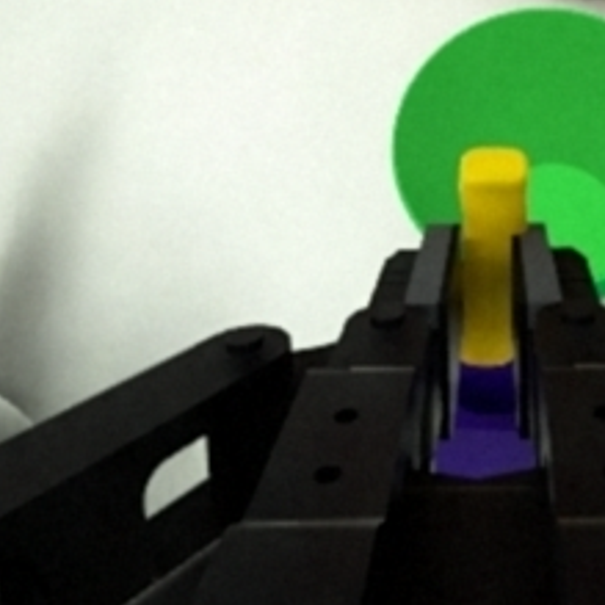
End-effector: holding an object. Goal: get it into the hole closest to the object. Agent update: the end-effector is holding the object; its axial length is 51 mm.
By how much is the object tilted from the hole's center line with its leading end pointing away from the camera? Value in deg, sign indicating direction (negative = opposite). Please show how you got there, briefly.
Leading end at [486, 348]
50 mm back along its center line: [493, 169]
If it were straight, that would be at [501, 154]
The difference has a component of 14.6 px towards the camera
At about 3.25 px/mm, that's 14.6 / 3.25 = 4.5 mm
Its rear end leans asin(4.5 / 50) = 5° that way, so its leading end points away from the camera
=> +5
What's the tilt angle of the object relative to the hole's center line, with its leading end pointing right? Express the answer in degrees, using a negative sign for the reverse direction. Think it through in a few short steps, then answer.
Leading end at [486, 348]
50 mm back along its center line: [493, 169]
If it were straight, that would be at [501, 154]
The difference has a component of 6.5 px left
At about 5.52 px/mm, that's 6.5 / 5.52 = 1.2 mm
Its rear end leans asin(1.2 / 50) = 1° that way, so its leading end points right
=> +1
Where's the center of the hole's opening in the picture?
[489, 393]
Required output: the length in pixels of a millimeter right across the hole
4.6
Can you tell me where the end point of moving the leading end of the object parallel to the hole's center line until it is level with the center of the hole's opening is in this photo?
[482, 392]
